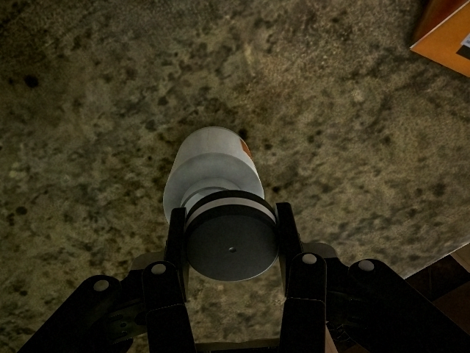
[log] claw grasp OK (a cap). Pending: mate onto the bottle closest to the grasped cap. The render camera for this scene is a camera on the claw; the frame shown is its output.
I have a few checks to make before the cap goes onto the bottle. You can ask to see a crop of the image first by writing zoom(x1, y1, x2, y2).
zoom(130, 120, 330, 320)
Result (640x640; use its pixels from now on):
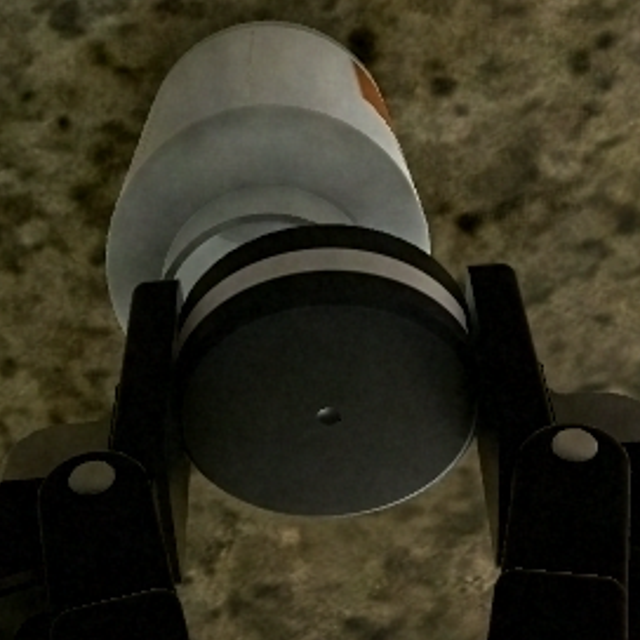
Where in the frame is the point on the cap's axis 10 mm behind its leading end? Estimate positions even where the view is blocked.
(327, 391)
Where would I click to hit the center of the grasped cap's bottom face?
(324, 339)
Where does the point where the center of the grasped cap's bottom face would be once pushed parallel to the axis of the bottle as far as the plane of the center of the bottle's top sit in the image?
(322, 321)
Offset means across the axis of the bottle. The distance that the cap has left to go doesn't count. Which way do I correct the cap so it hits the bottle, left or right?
left
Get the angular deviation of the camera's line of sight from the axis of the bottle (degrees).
22 degrees
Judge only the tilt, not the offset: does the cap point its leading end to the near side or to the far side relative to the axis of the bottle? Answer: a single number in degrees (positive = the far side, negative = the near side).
-19
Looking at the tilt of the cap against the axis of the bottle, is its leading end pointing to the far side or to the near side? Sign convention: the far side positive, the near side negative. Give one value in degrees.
-19
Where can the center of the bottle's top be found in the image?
(269, 321)
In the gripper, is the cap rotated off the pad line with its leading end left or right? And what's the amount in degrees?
0 degrees
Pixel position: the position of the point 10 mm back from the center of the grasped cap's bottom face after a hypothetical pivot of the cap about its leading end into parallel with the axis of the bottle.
(327, 370)
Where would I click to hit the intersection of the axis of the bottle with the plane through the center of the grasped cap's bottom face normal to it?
(268, 340)
